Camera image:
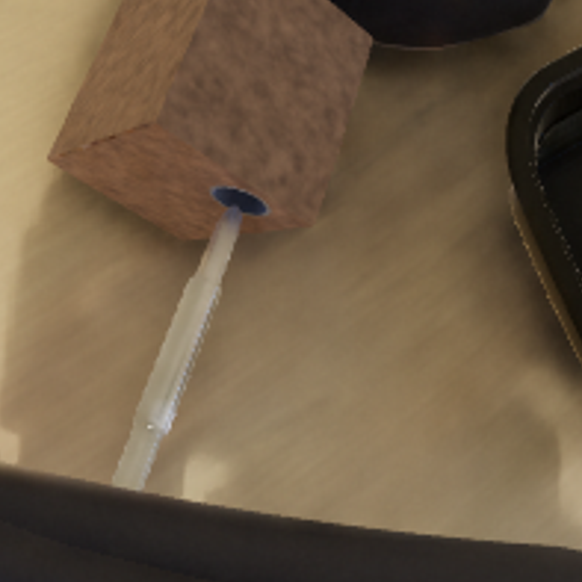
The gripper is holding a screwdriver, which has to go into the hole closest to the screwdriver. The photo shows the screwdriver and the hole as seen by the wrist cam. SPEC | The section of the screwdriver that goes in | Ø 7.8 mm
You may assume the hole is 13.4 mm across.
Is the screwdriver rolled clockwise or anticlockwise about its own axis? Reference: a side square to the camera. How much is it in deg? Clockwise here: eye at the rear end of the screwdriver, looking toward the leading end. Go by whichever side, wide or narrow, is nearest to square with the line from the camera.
Hard to tell from this view: somewhere between 30° clockwise and 12° anticlockwise. A closer look or another angle would help.

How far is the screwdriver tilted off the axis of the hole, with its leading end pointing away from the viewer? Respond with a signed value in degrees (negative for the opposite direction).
+8

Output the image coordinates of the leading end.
[236, 205]

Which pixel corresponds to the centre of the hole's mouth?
[239, 201]

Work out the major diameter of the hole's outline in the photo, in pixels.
57

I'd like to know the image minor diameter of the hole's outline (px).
20

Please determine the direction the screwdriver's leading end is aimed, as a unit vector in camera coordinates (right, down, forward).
[0.34, -0.81, 0.48]

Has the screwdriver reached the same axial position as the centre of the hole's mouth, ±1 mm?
Yes

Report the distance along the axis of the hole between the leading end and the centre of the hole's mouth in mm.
0.7 mm

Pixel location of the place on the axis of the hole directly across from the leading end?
[238, 204]

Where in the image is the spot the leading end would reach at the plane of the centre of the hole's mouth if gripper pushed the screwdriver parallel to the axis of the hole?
[237, 203]
